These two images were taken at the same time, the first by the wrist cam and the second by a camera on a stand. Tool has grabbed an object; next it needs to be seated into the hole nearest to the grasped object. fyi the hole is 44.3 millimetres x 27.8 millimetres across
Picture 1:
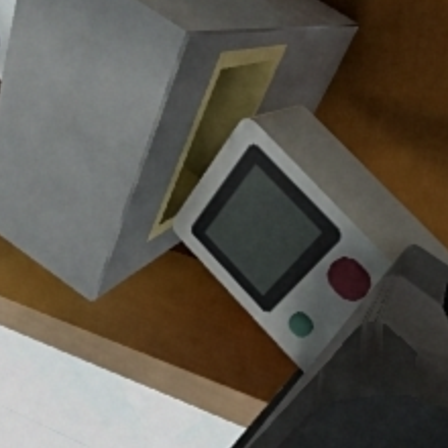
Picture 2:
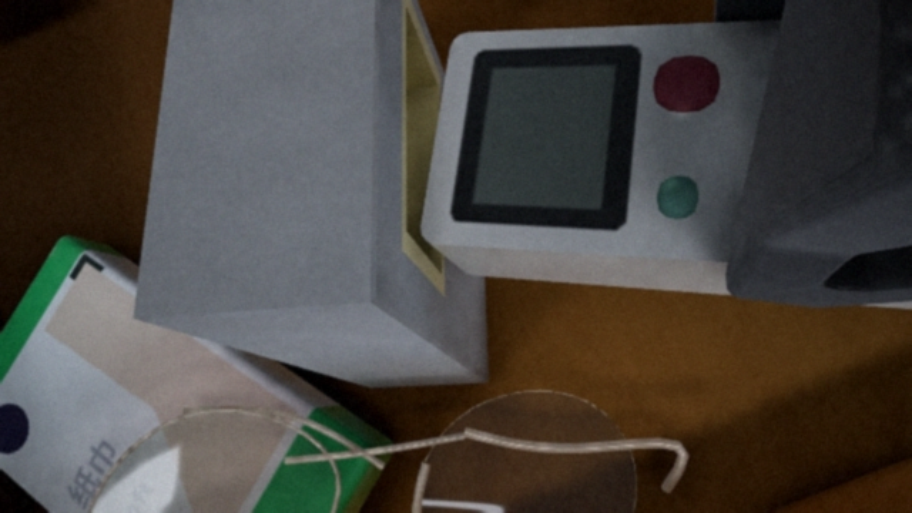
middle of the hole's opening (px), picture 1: x=219, y=140
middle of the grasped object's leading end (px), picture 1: x=234, y=162
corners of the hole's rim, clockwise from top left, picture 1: x=221, y=68, x=277, y=58, x=217, y=190, x=158, y=225
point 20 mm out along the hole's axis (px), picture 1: x=283, y=182
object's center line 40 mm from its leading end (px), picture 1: x=342, y=276
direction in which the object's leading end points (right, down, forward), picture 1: [-0.70, -0.71, 0.12]
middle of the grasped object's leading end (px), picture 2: x=455, y=159
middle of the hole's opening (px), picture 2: x=424, y=147
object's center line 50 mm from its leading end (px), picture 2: x=736, y=166
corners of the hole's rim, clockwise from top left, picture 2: x=406, y=6, x=438, y=86, x=441, y=274, x=406, y=231
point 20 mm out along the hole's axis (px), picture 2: x=527, y=136
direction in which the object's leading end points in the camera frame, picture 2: [-0.94, -0.07, 0.32]
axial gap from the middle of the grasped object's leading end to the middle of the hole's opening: 6.0 mm
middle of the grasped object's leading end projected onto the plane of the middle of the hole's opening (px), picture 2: x=425, y=163
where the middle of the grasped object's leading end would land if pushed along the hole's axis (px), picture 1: x=215, y=150

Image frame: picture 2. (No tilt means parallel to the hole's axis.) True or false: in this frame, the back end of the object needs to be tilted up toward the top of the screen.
True

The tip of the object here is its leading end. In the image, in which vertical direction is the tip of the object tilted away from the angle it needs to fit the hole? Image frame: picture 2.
Up

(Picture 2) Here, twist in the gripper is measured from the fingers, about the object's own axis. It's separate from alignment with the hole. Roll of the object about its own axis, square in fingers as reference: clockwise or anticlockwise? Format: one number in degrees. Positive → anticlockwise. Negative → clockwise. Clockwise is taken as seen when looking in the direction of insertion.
7.8

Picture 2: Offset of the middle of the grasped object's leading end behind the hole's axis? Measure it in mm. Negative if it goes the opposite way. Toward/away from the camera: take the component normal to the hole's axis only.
-1.2

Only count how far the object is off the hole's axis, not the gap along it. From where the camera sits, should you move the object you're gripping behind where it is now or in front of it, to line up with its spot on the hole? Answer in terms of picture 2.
Behind

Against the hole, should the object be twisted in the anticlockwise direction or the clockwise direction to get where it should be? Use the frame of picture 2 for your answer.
clockwise

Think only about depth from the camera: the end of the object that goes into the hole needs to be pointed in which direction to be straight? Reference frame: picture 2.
Toward the camera

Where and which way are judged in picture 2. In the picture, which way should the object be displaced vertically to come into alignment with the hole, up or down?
Up
